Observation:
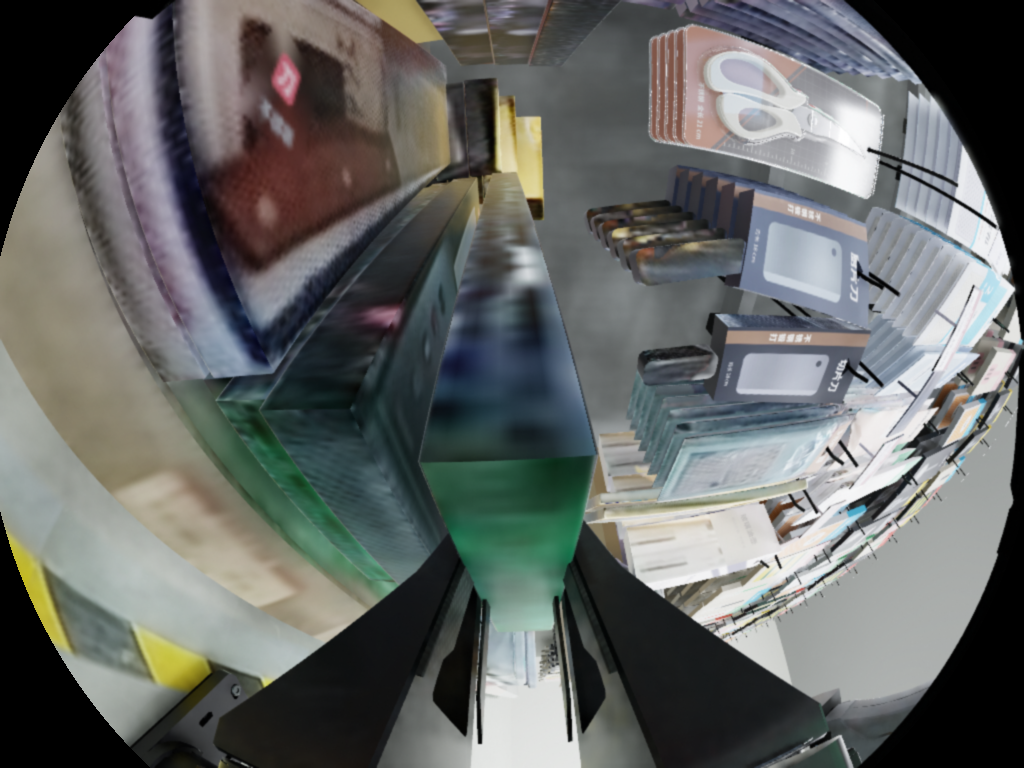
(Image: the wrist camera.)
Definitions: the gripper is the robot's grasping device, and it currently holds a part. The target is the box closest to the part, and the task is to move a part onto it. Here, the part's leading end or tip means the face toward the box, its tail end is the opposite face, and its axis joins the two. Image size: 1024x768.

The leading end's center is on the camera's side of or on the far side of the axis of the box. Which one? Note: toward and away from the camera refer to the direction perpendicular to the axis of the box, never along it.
camera's side
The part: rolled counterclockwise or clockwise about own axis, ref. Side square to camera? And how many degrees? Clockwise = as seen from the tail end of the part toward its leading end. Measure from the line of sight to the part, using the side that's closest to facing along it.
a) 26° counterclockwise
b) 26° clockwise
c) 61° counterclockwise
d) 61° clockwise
a
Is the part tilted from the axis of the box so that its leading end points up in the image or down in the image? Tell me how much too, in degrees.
down, 1°
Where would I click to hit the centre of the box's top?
(467, 301)
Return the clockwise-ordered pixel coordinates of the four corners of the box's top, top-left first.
(477, 175), (485, 286), (458, 608), (353, 405)
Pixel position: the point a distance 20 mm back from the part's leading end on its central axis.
(527, 303)
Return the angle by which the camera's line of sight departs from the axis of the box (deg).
83°
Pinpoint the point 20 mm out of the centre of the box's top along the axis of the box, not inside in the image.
(501, 299)
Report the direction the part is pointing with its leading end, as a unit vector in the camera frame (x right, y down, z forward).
[-1.00, 0.05, 0.01]
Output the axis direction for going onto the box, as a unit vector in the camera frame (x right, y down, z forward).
[-1.00, 0.04, 0.01]
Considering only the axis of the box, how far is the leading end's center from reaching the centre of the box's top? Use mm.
14.6 mm
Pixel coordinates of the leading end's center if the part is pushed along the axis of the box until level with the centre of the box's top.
(463, 306)
